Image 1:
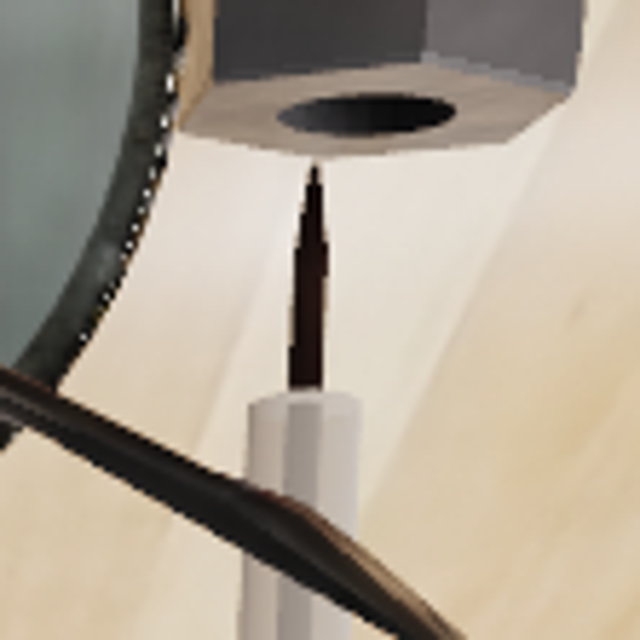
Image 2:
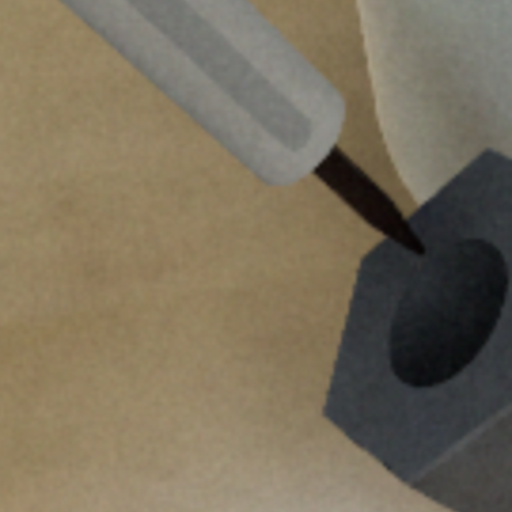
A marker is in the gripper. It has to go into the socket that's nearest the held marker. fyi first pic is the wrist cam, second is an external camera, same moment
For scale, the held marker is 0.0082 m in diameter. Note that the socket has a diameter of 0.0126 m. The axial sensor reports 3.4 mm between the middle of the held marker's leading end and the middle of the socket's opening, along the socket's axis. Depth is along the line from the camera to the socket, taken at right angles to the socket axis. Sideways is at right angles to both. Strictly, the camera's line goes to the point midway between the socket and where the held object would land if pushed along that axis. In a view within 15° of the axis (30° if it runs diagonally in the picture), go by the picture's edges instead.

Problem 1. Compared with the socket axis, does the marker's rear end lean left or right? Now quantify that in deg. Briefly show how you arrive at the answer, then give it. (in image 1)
Leading end at [314, 164]
30 mm back along its center line: [295, 609]
If it were straight, that would be at [276, 615]
The difference has a component of 18.4 px right
At about 13.63 px/mm, that's 18.4 / 13.63 = 1.3 mm
Its rear end leans asin(1.3 / 30) = 2° that way, so its leading end points left
Answer: 2° right
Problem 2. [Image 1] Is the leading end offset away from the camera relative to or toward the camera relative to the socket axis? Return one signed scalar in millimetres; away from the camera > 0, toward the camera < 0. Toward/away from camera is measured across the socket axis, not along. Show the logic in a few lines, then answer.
Image 1: leading end at [314, 164], socket at [366, 116]
Image 2: leading end at [421, 251], socket at [446, 313]
Let g be the gap along the axis, d the offset away from image 1's camera, and s the offset to the right in image 1
s ≈ -3.3 mm
In image 1 it looks 2.9 mm out along the axis: 0.98 g + 0.21 d = 2.9
In image 2 it looks -2.9 mm across the axis (down is positive): 0.95 d + 0.31 s = -2.9
Solving: g = 3.4 mm, d = -2.0 mm
Answer: -2.0
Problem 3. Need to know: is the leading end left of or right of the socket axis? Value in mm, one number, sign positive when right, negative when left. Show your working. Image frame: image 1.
Leading end at [314, 164], socket at [366, 116]
Gap along the axis ≈ 3.4 mm
Pushed straight in, it lands at [319, 110]
Its miss has a component of 47.7 px left
Scale that way ≈ 14.46 px/mm
Offset = 47.7 / 14.46 = 3.3 mm
Answer: -3.3
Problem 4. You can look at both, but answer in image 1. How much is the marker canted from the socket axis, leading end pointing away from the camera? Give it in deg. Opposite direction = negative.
8
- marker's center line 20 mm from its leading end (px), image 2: [265, 103]
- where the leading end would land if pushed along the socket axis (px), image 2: [450, 270]
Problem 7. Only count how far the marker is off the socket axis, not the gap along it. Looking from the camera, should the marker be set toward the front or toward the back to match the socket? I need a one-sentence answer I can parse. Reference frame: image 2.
It should be set toward the front.
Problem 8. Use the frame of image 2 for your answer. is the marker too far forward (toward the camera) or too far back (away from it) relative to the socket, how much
too far back, 2.6 mm
